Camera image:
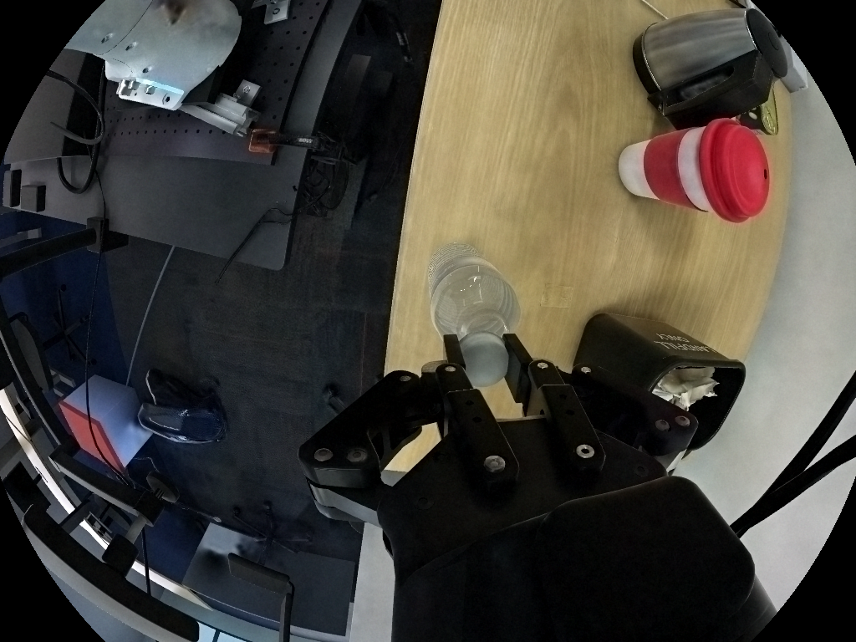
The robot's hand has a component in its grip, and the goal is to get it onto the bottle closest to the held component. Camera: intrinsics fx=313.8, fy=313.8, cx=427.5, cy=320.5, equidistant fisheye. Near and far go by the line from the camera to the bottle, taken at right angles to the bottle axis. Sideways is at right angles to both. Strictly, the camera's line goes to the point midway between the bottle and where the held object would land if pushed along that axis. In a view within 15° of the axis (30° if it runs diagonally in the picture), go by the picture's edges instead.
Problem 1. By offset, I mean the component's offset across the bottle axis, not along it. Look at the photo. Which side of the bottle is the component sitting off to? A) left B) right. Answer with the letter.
A

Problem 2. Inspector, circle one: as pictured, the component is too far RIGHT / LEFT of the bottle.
Left

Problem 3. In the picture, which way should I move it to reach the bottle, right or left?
right
